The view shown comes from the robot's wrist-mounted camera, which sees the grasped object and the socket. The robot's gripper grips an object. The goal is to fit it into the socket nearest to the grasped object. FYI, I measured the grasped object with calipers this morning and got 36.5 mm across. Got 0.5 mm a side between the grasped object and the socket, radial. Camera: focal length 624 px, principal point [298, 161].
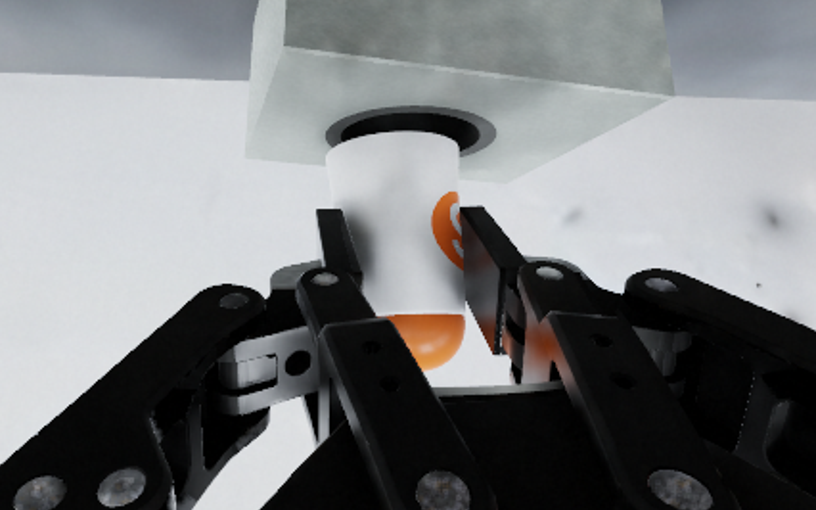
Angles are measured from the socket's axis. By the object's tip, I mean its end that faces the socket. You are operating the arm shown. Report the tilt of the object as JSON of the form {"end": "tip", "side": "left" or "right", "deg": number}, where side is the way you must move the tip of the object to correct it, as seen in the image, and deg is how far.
{"end": "tip", "side": "right", "deg": 4}
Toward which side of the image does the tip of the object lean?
Left
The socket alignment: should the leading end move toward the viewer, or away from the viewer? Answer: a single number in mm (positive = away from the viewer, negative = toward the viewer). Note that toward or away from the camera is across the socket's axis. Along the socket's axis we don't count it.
-3.1
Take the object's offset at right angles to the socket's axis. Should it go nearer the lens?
Yes
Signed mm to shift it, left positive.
-4.9 mm
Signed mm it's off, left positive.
4.9 mm
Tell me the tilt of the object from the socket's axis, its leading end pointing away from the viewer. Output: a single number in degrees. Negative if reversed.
1
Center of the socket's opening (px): [409, 138]
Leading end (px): [391, 155]
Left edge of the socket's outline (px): [340, 139]
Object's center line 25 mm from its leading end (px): [398, 244]
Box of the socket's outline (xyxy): [340, 112, 480, 159]
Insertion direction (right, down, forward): [0.04, -0.95, 0.30]
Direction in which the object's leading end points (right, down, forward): [-0.03, -0.95, 0.32]
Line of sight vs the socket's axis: 70 degrees
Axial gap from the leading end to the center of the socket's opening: 3.8 mm
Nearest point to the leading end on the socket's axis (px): [409, 151]
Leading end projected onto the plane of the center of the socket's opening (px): [391, 142]
